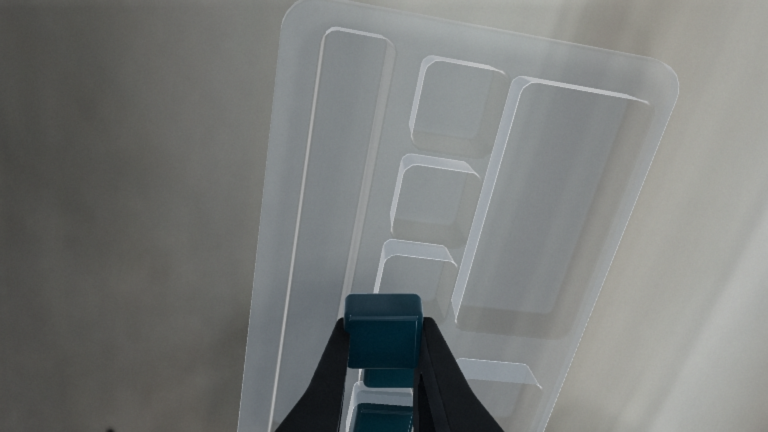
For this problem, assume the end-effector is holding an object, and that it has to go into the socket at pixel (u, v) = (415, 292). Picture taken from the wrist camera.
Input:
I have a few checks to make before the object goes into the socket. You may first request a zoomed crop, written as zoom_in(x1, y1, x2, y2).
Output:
zoom_in(270, 162, 540, 432)
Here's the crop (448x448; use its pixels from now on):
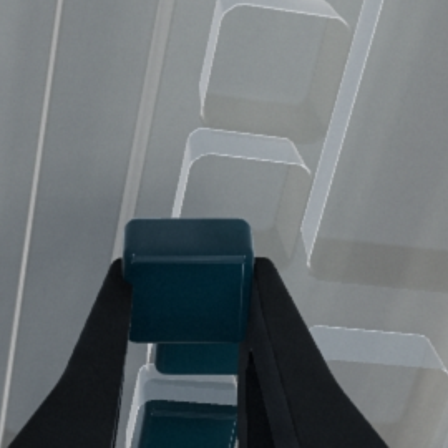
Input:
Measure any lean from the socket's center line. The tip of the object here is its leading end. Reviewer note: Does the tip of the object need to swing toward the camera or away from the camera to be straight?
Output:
The tip needs to swing 6° away from the camera.
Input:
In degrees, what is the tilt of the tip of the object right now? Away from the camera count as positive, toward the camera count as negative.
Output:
-6°
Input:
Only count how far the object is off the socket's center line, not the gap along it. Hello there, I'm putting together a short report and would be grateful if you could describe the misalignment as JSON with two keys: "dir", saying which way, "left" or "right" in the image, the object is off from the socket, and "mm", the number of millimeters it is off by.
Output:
{"dir": "left", "mm": 11}
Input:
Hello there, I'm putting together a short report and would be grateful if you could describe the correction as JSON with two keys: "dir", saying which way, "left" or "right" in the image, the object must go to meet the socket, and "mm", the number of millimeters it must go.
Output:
{"dir": "right", "mm": 11}
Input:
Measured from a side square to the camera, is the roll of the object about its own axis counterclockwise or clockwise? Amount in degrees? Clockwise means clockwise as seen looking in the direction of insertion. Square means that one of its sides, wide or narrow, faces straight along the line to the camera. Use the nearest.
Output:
clockwise, 2°
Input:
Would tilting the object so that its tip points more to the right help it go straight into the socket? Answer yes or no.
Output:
no
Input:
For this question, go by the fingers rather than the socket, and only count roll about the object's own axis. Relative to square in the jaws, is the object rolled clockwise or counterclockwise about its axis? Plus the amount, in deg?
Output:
counterclockwise, 5°
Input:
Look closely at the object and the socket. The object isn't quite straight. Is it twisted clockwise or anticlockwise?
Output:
anticlockwise
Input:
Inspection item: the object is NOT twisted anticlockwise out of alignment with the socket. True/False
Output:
False
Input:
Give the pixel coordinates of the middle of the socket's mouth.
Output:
(241, 216)
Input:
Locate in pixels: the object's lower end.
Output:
(186, 259)
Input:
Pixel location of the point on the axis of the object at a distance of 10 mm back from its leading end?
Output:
(187, 303)
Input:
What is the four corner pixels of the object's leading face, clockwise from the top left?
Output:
(124, 212), (250, 212), (244, 304), (126, 304)
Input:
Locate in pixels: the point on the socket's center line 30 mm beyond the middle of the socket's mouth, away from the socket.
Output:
(270, 327)
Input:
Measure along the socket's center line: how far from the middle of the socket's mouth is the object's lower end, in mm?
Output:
11 mm
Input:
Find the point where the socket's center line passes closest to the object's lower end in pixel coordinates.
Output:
(251, 254)
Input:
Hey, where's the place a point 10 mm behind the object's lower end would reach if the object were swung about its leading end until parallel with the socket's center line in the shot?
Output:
(192, 297)
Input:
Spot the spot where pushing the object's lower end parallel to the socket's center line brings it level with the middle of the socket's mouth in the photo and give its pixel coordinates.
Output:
(180, 222)
